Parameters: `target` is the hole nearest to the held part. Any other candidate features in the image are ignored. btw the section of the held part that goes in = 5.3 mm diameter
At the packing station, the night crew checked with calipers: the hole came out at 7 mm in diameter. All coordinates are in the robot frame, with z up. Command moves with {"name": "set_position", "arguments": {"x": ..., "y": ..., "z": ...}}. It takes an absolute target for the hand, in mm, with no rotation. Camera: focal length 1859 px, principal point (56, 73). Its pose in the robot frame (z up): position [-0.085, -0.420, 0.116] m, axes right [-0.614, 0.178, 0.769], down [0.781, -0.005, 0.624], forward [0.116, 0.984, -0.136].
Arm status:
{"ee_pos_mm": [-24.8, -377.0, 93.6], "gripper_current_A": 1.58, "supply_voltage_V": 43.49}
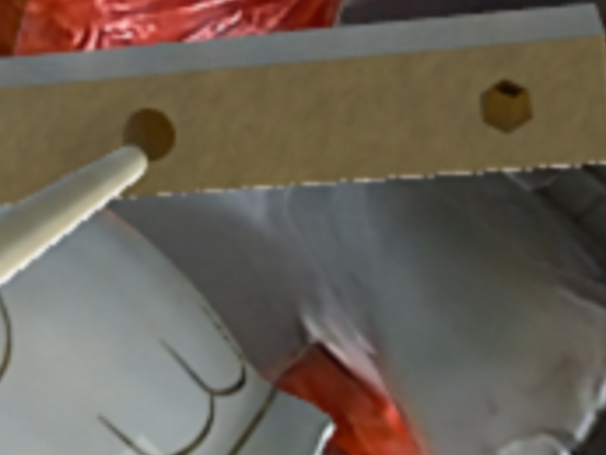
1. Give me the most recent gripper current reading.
1.58 A
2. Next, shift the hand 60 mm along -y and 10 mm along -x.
{"name": "set_position", "arguments": {"x": -34.8, "y": -437.0, "z": 93.6}}
